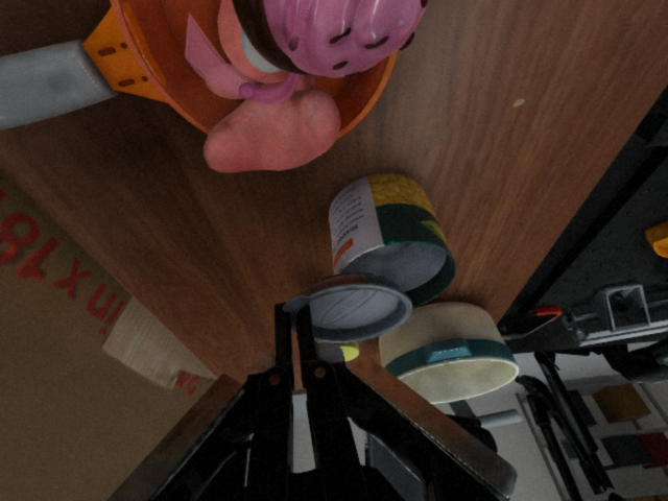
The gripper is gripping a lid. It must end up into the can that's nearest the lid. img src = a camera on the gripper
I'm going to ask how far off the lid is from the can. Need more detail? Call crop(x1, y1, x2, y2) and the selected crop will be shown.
crop(110, 131, 480, 501)
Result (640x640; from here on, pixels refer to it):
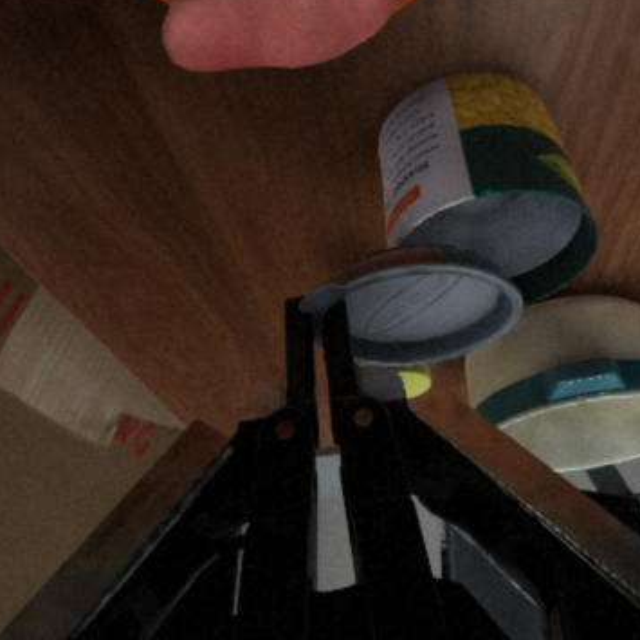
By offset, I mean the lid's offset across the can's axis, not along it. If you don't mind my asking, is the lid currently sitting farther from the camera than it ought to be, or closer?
farther
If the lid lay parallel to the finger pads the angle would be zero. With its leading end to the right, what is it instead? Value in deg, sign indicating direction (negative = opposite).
4
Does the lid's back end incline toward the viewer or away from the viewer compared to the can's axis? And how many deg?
2 degrees away
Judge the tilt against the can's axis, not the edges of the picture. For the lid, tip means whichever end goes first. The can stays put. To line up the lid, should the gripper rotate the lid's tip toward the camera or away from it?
Rotate the tip 2° away from the camera.
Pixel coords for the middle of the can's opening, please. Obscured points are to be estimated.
(493, 260)
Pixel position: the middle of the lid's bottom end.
(412, 297)
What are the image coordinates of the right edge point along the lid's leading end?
(506, 281)
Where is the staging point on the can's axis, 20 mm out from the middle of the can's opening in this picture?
(507, 317)
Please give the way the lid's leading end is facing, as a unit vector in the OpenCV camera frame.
[-0.08, -0.76, 0.64]
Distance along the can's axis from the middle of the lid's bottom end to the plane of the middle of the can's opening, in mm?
4.7 mm
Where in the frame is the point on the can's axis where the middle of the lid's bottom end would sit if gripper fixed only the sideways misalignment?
(496, 273)
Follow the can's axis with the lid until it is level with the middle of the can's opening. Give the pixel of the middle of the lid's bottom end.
(410, 285)
